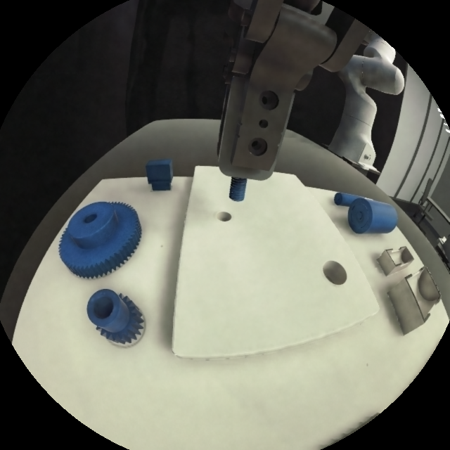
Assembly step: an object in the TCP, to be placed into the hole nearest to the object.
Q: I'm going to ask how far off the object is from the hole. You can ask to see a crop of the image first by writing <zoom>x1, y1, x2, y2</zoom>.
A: <zoom>190, 160, 290, 260</zoom>
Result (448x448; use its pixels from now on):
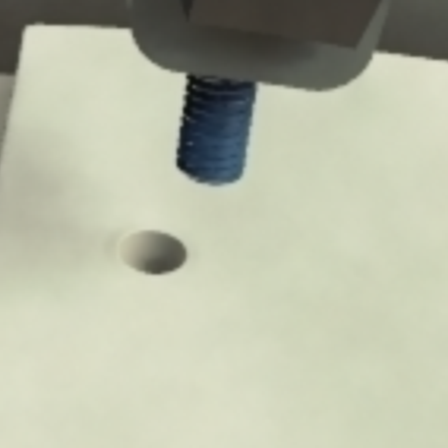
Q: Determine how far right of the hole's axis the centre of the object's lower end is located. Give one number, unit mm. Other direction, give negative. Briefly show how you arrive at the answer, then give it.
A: Lower end at (209, 168), hole at (152, 250)
Gap along the axis ≈ 17.7 mm
Pushed straight in, it lands at (189, 283)
Its miss has a component of 42.0 px right
Scale that way ≈ 7.62 px/mm
Offset = 42.0 / 7.62 = 5.5 mm
Answer: +5.5
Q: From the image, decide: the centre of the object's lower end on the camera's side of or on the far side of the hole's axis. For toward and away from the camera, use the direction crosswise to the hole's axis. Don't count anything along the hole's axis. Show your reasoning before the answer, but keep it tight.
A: Lower end at (209, 168), hole at (152, 250)
Gap along the axis ≈ 17.7 mm
Pushed straight in, it lands at (189, 283)
Its miss has a component of 27.4 px towards the camera
Scale that way ≈ 4.91 px/mm
Offset = 27.4 / 4.91 = 5.6 mm
Answer: camera's side
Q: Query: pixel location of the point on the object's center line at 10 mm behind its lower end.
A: (221, 90)
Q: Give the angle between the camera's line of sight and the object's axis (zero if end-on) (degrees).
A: 58°
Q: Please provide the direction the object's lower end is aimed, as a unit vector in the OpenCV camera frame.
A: [-0.09, 0.75, 0.66]
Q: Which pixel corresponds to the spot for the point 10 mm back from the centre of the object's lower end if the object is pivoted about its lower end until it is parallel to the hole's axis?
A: (222, 91)
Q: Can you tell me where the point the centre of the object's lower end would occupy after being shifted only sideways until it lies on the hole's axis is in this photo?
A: (166, 137)
